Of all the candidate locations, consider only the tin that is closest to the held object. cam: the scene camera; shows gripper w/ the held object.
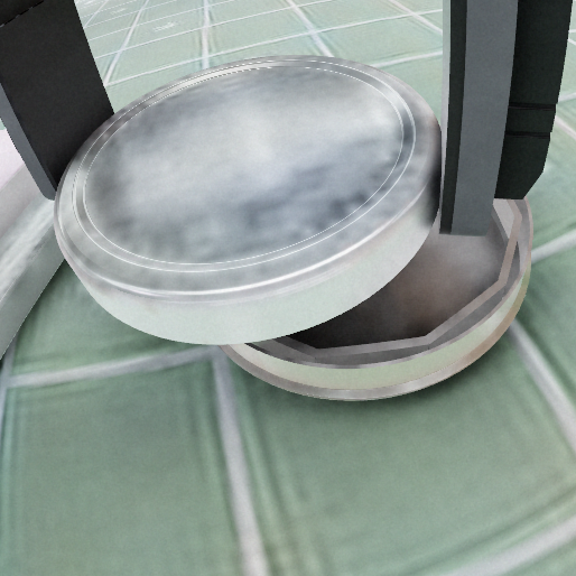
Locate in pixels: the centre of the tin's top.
[354, 206]

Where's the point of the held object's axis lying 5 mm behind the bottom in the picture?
[240, 154]

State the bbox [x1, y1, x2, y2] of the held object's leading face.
[73, 88, 440, 345]

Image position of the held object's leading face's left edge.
[79, 210]

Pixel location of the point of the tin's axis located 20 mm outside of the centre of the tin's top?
[343, 110]

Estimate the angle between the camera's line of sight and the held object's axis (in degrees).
54 degrees

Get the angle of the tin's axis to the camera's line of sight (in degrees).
48 degrees

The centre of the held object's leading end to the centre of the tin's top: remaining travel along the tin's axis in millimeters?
8 mm

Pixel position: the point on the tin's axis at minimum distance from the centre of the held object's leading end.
[350, 172]

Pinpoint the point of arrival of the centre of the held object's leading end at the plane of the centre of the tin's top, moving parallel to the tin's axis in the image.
[256, 210]

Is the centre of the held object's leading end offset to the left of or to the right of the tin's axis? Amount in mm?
Left, 18 mm

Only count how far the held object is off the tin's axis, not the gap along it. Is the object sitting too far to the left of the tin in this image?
Yes

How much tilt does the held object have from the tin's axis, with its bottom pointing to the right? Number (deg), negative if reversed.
-1

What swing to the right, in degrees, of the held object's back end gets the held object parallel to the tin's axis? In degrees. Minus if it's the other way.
-1

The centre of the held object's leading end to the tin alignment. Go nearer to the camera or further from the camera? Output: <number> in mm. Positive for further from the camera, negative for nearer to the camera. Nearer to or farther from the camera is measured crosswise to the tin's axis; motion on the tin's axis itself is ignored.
-5

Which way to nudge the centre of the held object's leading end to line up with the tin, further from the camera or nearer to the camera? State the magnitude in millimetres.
Nearer, 5 mm
